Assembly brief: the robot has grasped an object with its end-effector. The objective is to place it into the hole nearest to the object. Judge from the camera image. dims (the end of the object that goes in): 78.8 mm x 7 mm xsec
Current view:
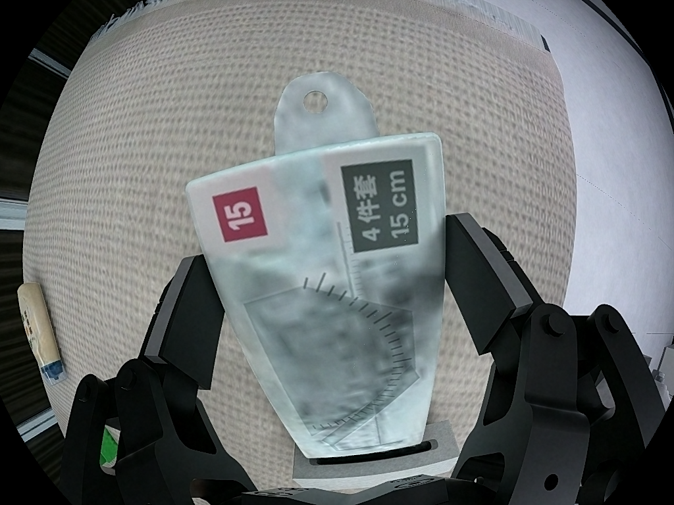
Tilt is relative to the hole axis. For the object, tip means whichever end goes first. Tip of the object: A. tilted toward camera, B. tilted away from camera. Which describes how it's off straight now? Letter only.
A
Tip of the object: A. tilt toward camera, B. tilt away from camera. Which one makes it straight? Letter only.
B
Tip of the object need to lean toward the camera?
No
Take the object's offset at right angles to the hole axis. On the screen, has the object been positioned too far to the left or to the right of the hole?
It has been positioned too far to the left.
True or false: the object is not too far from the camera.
False
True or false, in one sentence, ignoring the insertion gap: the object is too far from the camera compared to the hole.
True, it is too far from the camera.
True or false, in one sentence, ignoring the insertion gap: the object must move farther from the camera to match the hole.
False, it must not move farther from the camera.
